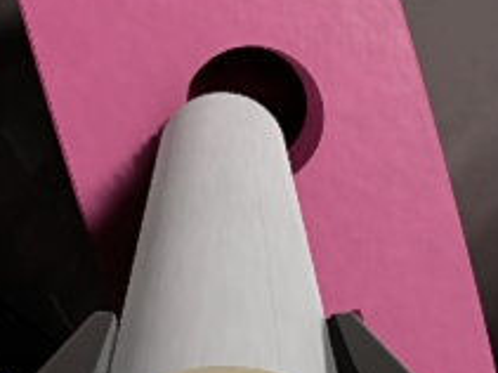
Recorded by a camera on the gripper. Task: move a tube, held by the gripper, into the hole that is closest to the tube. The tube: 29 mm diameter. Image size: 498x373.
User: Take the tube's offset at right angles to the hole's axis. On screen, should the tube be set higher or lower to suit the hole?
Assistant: higher
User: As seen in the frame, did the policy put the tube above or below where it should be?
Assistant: Below
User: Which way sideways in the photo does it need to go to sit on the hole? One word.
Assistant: right
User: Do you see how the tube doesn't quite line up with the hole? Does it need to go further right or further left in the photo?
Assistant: It needs to go further right.
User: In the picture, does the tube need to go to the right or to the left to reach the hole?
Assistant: It needs to go to the right.
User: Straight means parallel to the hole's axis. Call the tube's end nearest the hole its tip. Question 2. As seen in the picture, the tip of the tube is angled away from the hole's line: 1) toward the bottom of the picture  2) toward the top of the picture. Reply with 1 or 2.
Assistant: 2
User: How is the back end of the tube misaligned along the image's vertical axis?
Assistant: Tilted down
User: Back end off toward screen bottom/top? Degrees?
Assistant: Toward screen bottom, 12°
